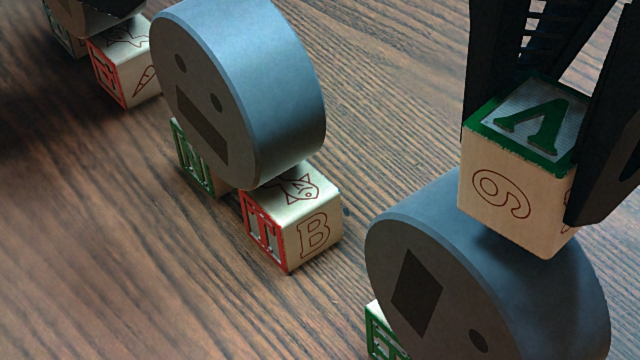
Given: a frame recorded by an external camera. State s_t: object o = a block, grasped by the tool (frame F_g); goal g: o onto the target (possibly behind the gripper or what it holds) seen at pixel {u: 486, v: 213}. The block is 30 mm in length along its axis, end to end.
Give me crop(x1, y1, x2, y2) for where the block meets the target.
crop(330, 50, 640, 360)
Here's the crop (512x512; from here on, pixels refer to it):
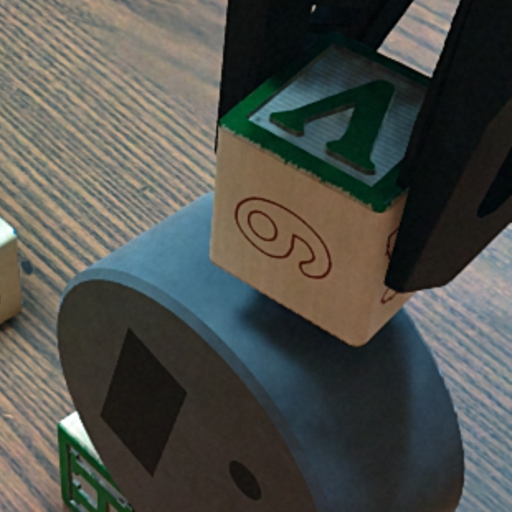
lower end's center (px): [333, 254]
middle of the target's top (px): [259, 269]
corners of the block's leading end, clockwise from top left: [203, 261], [311, 165], [463, 247], [358, 353]
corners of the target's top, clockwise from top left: [154, 287], [290, 198], [363, 251], [225, 346]
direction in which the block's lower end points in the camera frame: [0.05, 0.71, 0.70]
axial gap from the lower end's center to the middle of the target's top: 12.6 mm
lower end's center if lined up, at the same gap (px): [263, 217]
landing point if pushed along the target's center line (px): [327, 306]

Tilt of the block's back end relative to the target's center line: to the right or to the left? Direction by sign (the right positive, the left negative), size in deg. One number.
1

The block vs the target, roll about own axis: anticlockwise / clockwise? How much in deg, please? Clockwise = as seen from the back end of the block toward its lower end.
9 degrees anticlockwise

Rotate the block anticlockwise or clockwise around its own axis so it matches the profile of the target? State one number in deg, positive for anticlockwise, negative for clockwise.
-9

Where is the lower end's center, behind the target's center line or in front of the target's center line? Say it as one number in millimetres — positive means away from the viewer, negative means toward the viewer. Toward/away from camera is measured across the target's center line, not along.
-6.7

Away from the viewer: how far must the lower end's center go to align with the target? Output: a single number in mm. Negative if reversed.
6.7

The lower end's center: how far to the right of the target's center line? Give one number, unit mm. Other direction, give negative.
11.8

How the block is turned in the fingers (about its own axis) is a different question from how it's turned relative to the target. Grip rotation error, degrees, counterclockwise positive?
+8°

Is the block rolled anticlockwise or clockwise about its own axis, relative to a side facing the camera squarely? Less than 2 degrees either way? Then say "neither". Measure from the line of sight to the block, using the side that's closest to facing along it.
clockwise
